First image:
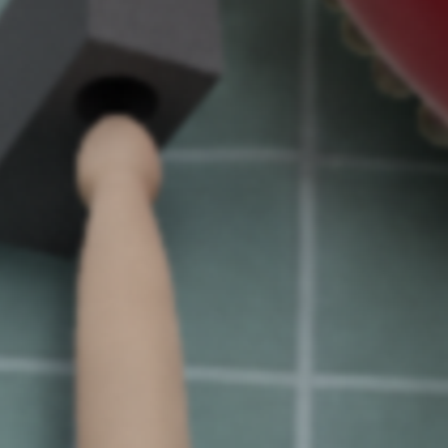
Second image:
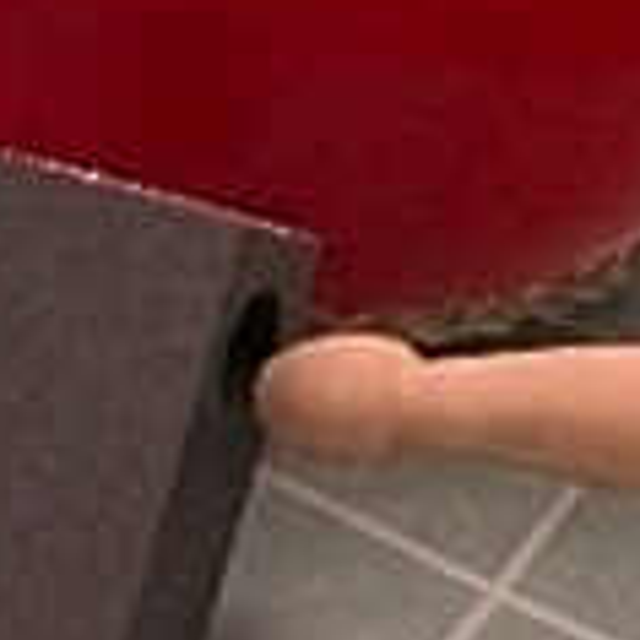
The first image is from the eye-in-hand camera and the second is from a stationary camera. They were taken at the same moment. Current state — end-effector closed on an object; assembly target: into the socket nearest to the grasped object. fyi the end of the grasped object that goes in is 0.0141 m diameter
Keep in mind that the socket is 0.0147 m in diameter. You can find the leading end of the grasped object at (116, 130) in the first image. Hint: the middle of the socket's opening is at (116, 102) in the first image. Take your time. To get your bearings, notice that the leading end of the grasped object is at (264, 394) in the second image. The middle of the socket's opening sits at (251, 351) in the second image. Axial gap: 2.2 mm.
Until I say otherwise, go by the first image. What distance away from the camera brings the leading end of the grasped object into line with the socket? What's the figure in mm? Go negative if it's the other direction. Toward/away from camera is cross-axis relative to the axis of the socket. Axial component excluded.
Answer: -5
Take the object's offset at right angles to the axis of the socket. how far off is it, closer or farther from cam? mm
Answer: farther, 5 mm
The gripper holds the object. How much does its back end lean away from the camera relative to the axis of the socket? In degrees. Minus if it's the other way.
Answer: -16.0
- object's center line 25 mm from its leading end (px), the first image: (121, 222)
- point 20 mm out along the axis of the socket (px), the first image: (119, 198)
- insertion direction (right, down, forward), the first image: [-0.02, -0.76, 0.65]
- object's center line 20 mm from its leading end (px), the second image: (429, 406)
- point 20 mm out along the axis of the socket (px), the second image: (416, 407)
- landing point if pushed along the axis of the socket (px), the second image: (247, 388)
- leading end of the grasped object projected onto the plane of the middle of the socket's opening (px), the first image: (116, 120)
